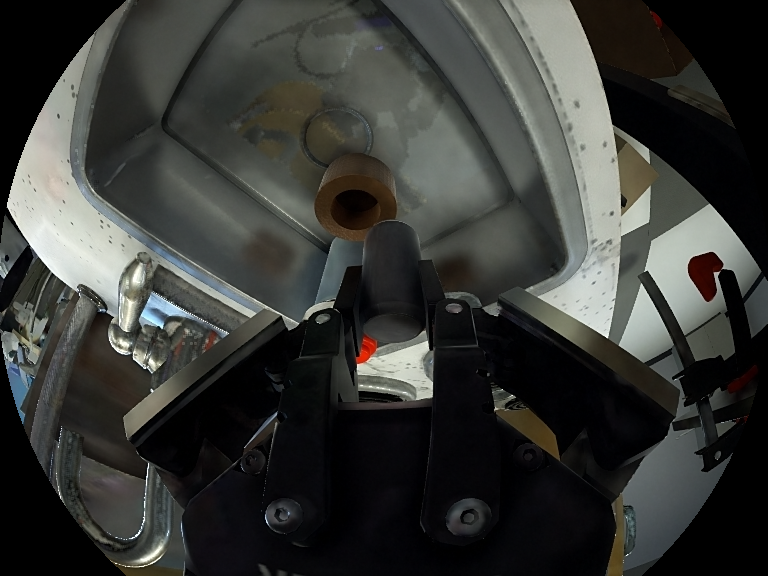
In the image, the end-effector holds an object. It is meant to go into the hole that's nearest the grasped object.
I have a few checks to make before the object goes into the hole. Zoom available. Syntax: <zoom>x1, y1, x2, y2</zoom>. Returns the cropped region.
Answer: <zoom>270, 170, 470, 370</zoom>
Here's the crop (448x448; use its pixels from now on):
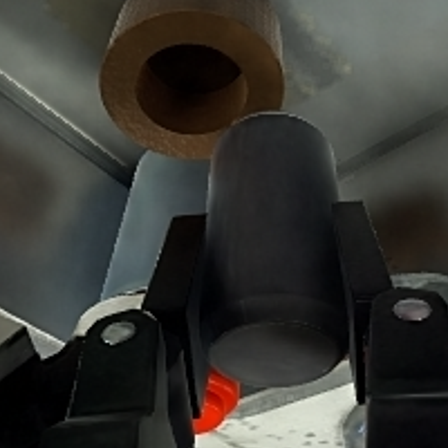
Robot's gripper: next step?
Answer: Shift the object 20 mm to the left and 2 mm toward the viewer. Then guide it straight in.
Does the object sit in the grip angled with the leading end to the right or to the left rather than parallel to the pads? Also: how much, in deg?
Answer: right, 1°
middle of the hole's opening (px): [190, 91]
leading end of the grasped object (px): [272, 152]
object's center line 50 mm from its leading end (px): [274, 336]
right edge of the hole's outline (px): [247, 93]
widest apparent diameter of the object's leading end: 108 px
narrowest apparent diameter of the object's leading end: 83 px
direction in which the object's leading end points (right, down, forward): [0.01, -0.77, 0.64]
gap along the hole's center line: 20 mm
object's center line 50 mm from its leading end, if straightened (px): [279, 340]
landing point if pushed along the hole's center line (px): [270, 100]
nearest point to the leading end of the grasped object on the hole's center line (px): [184, 142]
